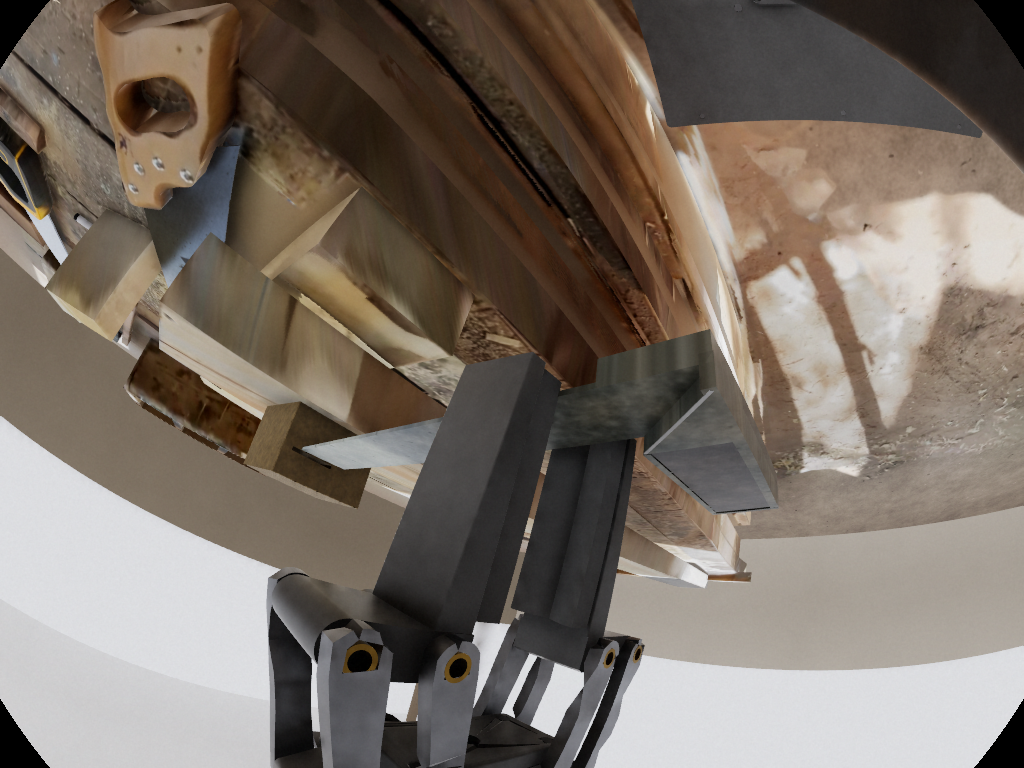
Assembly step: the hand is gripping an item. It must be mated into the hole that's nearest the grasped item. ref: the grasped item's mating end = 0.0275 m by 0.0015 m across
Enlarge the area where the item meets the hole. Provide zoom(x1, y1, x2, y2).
zoom(290, 340, 500, 550)
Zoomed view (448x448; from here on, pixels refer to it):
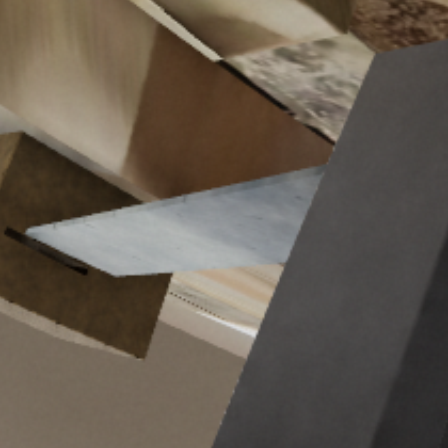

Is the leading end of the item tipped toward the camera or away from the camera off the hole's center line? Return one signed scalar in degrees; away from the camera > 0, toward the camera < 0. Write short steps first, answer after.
Leading end at (71, 253)
50 mm back along its center line: (161, 241)
If it were straight, that would be at (182, 264)
The difference has a component of 20.7 px toward the camera
At about 3.82 px/mm, that's 20.7 / 3.82 = 5.4 mm
Its rear end leans asin(5.4 / 50) = 6° that way, so its leading end points away from the camera
=> 6

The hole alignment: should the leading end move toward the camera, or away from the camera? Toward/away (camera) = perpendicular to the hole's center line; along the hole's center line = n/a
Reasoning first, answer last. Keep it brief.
Leading end at (71, 253), hole at (47, 252)
Gap along the axis ≈ 18.0 mm
Pushed straight in, it lands at (41, 249)
Its miss has a component of 6.0 px toward the camera
Scale that way ≈ 3.17 px/mm
Offset = 6.0 / 3.17 = 1.9 mm
=> away

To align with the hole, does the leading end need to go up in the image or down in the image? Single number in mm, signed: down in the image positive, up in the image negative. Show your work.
Leading end at (71, 253), hole at (47, 252)
Gap along the axis ≈ 18.0 mm
Pushed straight in, it lands at (41, 249)
Its miss has a component of 1.6 px up in the image
Scale that way ≈ 3.65 px/mm
Offset = 1.6 / 3.65 = 0.4 mm
=> 0.4

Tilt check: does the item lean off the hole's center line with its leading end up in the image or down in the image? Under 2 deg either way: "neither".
down

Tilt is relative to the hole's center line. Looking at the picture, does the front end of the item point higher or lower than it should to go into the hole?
lower
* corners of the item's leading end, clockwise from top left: (27, 228), (116, 270), (115, 276), (25, 234)
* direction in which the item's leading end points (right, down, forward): [-0.75, 0.20, 0.64]
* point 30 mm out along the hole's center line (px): (100, 258)
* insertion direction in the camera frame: [-0.81, 0.09, 0.58]
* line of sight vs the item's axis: 23 deg
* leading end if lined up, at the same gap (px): (78, 255)
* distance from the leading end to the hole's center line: 2.0 mm
